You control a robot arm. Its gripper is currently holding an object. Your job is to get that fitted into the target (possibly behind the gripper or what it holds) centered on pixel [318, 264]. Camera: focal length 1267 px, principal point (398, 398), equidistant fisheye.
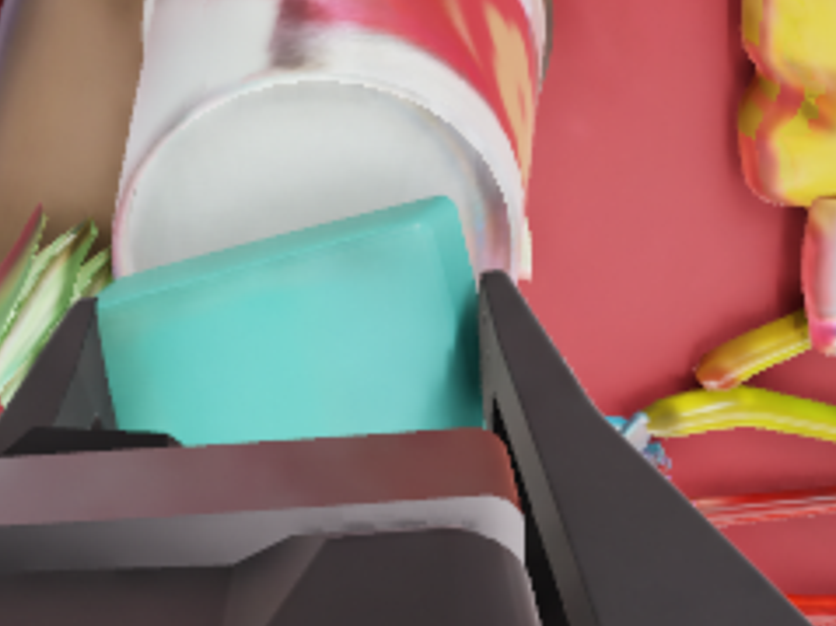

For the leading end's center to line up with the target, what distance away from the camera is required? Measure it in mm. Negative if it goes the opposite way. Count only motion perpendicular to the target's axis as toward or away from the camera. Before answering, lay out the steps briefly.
Leading end at (316, 368), target at (318, 264)
Gap along the axis ≈ 2.8 mm
Pushed straight in, it lands at (316, 355)
Its miss has a component of 90.1 px farther from the camera
Scale that way ≈ 6.24 px/mm
Offset = 90.1 / 6.24 = 14.4 mm
So: -14.4
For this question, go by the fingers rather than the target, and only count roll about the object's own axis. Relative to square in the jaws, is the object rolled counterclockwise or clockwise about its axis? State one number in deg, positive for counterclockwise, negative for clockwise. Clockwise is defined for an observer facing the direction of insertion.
+11
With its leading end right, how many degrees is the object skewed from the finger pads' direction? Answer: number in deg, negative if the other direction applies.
0
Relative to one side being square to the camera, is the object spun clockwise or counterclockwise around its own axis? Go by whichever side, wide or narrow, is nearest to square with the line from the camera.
counterclockwise
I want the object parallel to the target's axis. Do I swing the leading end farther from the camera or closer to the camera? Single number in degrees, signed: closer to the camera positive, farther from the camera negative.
+7
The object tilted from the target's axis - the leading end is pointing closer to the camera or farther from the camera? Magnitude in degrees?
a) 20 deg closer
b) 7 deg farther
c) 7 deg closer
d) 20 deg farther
b
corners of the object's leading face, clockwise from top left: (99, 279), (452, 188), (516, 448), (200, 521)
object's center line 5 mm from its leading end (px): (316, 387)
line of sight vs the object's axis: 31 deg
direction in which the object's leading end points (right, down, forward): [-0.05, -0.53, 0.85]
